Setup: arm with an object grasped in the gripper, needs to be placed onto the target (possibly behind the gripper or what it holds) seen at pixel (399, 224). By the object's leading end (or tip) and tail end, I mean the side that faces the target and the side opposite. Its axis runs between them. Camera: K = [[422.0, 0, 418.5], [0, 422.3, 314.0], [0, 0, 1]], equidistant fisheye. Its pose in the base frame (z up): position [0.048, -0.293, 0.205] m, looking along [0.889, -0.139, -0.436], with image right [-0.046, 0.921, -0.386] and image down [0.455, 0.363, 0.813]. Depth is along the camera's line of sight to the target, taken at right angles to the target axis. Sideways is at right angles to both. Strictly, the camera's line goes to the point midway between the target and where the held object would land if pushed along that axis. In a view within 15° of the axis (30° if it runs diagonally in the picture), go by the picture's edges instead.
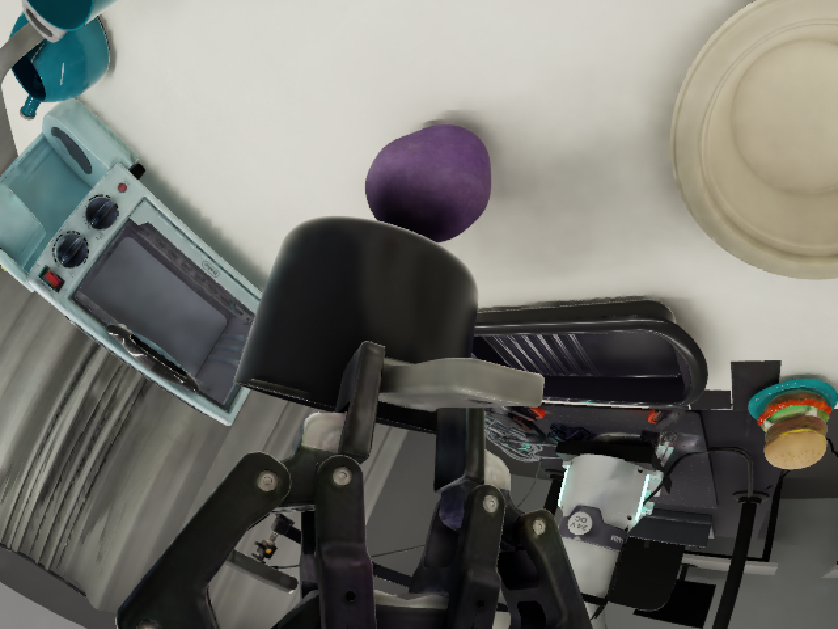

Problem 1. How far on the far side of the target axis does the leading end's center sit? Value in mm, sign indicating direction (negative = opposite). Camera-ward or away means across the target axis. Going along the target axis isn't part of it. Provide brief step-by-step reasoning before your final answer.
Leading end at [383, 257], target at [399, 224]
Gap along the axis ≈ 21.1 mm
Pushed straight on, it lands at [399, 229]
Its miss has a component of 4.3 px away from the camera
Scale that way ≈ 1.04 px/mm
Offset = 4.3 / 1.04 = 4.1 mm
=> 4.1
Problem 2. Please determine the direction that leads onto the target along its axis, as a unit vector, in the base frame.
[0.00, 0.00, -1.00]
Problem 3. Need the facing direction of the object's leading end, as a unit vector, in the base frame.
[-0.24, -0.15, -0.96]
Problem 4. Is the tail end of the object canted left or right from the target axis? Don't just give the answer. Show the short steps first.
Leading end at [383, 257]
50 mm back along its center line: [357, 347]
If it were straight, that would be at [339, 335]
The difference has a component of 21.9 px right
At about 2.02 px/mm, that's 21.9 / 2.02 = 10.8 mm
Its tail end leans asin(10.8 / 50) = 12° that way, so its leading end points left
=> Right
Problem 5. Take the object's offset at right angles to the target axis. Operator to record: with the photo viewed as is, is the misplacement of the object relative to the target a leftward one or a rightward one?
Rightward
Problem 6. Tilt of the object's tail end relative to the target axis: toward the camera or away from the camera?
Away
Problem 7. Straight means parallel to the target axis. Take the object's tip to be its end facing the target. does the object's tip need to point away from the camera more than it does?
yes
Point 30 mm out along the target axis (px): [375, 265]
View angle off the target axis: 55 degrees
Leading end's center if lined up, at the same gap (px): [382, 252]
